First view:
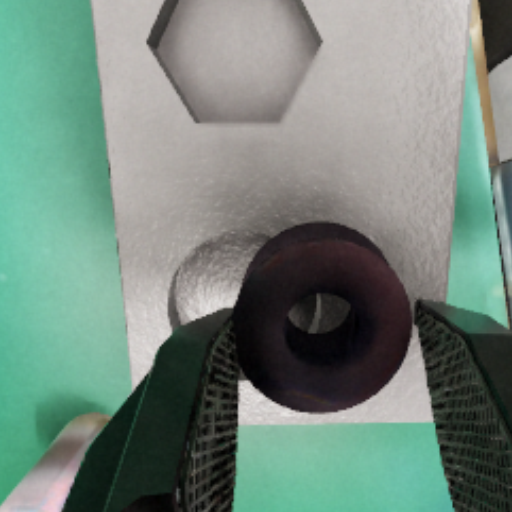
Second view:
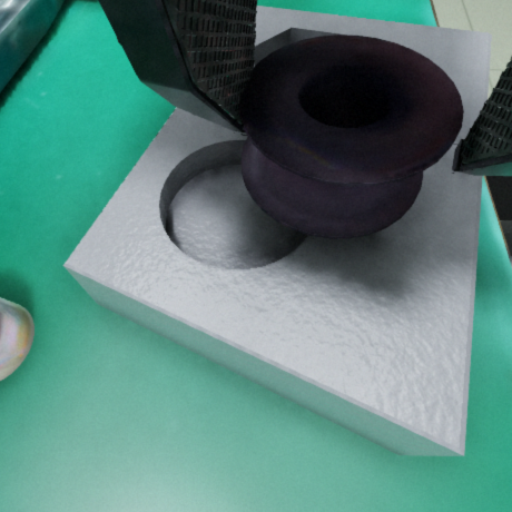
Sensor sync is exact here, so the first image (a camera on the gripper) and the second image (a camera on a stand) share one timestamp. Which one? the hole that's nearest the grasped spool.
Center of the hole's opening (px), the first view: (244, 309)
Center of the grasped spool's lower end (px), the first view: (318, 301)
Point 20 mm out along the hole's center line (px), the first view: (238, 341)
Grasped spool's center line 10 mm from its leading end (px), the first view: (322, 318)
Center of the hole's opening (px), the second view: (236, 196)
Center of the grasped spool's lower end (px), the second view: (326, 163)
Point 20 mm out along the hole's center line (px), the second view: (237, 134)
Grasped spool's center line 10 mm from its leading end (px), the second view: (338, 125)
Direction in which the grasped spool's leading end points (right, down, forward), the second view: [0.13, 0.55, 0.82]
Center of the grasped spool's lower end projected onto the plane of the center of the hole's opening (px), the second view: (314, 199)
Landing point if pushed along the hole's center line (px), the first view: (314, 285)
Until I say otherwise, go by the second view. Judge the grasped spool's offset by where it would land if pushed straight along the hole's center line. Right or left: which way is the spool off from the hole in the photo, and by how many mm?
Right, 17.2 mm
